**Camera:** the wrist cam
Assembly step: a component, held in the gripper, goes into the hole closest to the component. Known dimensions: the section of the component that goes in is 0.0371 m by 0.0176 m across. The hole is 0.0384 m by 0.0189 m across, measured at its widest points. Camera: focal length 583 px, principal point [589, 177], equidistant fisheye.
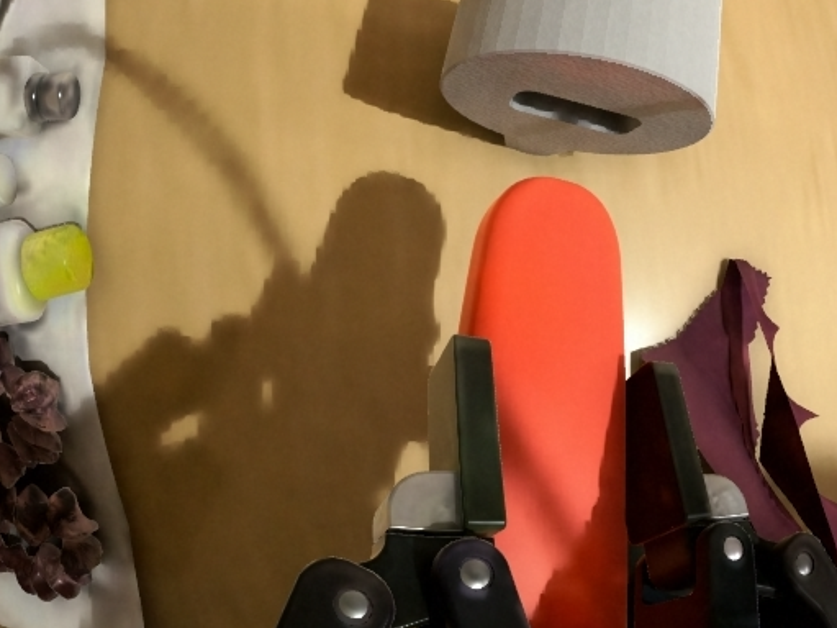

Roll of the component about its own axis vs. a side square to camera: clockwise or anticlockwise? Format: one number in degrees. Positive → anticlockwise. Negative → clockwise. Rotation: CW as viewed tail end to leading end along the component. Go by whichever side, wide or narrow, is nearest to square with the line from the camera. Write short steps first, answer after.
Across its leading end, its midline runs from [518, 179] to [583, 196]
Square to the camera, that would run from [515, 186] to [588, 191]
So it's rolled about 24° clockwise
Answer: -24
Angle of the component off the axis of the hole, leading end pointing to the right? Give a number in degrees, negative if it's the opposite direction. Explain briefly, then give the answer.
Leading end at [551, 188]
50 mm back along its center line: [539, 389]
If it were straight, that would be at [522, 387]
The difference has a component of 17.2 px to the right
At about 4.28 px/mm, that's 17.2 / 4.28 = 4.0 mm
Its tail end leans asin(4.0 / 50) = 5° that way, so its leading end points to the left
Answer: -5
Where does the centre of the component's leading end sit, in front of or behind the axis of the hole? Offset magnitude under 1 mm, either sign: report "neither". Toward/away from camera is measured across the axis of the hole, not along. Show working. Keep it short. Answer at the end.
Leading end at [551, 188], hole at [575, 113]
Gap along the axis ≈ 26.8 mm
Pushed straight in, it lands at [567, 90]
Its miss has a component of 21.8 px toward the viewer
Scale that way ≈ 1.26 px/mm
Offset = 21.8 / 1.26 = 17.3 mm
Answer: in front
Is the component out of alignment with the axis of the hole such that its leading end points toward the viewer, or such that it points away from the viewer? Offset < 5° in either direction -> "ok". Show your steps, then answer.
If it were straight, the component would be seen about 78° from end-on
It's seen about 65° from end-on
Its tail end leans 78 - 65 = 13° toward the viewer, so its leading end points away from the viewer
Answer: away
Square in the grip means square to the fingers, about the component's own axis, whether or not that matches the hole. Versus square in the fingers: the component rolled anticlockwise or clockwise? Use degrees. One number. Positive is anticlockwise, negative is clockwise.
0
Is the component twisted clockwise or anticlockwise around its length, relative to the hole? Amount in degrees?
clockwise, 6°
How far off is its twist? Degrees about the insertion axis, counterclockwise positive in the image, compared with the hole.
-6
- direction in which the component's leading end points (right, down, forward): [0.03, -0.89, 0.45]
